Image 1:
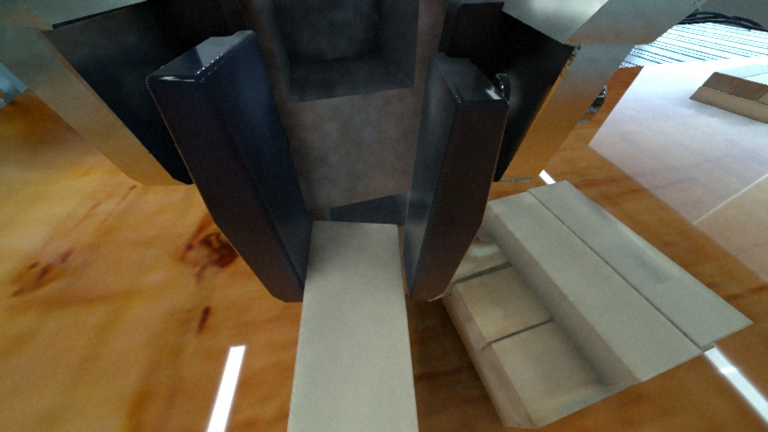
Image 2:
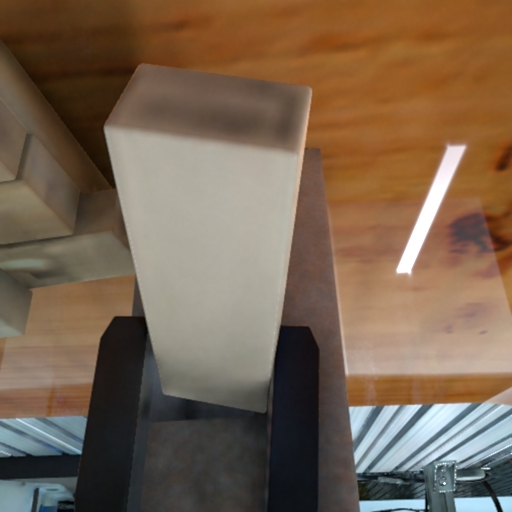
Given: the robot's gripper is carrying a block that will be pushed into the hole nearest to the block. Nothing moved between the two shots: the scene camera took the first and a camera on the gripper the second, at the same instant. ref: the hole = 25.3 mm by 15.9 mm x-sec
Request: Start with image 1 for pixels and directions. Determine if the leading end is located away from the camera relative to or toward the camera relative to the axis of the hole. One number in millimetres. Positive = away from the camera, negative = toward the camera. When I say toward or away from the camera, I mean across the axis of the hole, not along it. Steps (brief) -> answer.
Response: Image 1: leading end at [354, 233], hole at [368, 218]
Image 2: leading end at [220, 375], hole at [202, 385]
Let g be the gap along the axis, d the offset away from image 1's camera, and s the offset to the right in image 1
s ≈ -5.7 mm
In image 1 it looks 3.3 mm out along the axis: 0.75 g + 0.66 d + 0.03 s = 3.3
In image 2 it looks 4.6 mm across the axis (right is positive): 0.63 d - 0.78 s = 4.6
Solving: g = 4.4 mm, d = 0.2 mm
=> 0.2
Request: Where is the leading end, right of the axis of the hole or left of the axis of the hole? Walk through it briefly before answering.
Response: Leading end at [354, 233], hole at [368, 218]
Gap along the axis ≈ 4.3 mm
Pushed straight in, it lands at [352, 223]
Its miss has a component of 17.7 px left
Scale that way ≈ 3.13 px/mm
Offset = 17.7 / 3.13 = 5.7 mm
=> Left
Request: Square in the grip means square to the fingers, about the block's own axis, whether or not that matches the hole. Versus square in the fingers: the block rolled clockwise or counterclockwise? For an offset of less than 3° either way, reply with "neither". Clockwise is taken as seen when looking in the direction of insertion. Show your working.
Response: Across its leading end, its midline runs from [314, 232] to [392, 235]
Square in the fingers, that would run from [315, 235] to [393, 232]
So it's rolled about 10° clockwise
=> Clockwise
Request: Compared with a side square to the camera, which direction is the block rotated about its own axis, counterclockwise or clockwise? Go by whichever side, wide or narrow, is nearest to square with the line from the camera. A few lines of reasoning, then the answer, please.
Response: Across its leading end, its midline runs from [314, 232] to [392, 235]
Square to the camera, that would run from [314, 233] to [393, 233]
So it's rolled about 5° clockwise
=> Clockwise
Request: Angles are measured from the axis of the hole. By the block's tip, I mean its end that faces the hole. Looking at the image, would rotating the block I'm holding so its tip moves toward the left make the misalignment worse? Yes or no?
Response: No
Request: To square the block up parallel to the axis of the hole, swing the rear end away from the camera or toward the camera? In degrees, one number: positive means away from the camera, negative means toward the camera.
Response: -9
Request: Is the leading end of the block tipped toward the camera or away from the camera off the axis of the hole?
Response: Toward
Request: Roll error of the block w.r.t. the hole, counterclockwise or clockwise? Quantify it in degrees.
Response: Clockwise, 11°
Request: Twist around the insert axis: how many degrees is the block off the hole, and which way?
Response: 11°, clockwise
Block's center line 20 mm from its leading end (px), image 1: [353, 301]
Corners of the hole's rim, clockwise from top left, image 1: [323, 209], [407, 191], [405, 225], [334, 241]
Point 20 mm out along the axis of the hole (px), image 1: [386, 271]
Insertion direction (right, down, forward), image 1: [-0.27, -0.71, 0.65]
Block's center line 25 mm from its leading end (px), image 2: [218, 317]
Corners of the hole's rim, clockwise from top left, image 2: [154, 358], [252, 349], [254, 415], [149, 422]
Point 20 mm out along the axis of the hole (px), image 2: [177, 360]
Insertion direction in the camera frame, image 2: [0.18, 0.48, 0.86]
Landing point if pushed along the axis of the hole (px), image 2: [224, 380]
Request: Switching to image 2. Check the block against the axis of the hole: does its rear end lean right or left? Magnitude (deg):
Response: Right, 12°
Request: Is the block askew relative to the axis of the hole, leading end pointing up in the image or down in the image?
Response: Down
